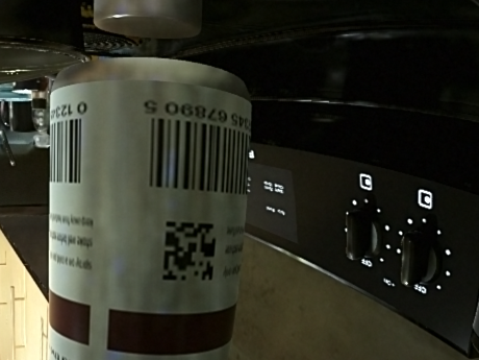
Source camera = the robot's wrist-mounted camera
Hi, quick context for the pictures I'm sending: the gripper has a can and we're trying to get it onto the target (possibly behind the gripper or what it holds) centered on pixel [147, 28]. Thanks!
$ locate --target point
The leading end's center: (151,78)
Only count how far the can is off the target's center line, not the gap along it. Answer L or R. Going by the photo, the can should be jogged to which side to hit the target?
L
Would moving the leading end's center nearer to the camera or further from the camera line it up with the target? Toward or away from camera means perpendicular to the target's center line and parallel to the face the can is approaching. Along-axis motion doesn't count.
nearer
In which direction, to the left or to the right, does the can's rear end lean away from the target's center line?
right
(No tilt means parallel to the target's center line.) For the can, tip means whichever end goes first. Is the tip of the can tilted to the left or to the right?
The tip is tilted to the left.
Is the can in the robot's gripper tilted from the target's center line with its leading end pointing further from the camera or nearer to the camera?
further
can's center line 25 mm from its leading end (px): (149,167)
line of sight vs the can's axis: 78.2 deg
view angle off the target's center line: 77.5 deg
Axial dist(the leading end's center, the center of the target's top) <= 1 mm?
no
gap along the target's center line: 11.6 mm
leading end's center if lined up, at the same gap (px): (145,72)
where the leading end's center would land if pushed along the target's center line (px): (152,37)
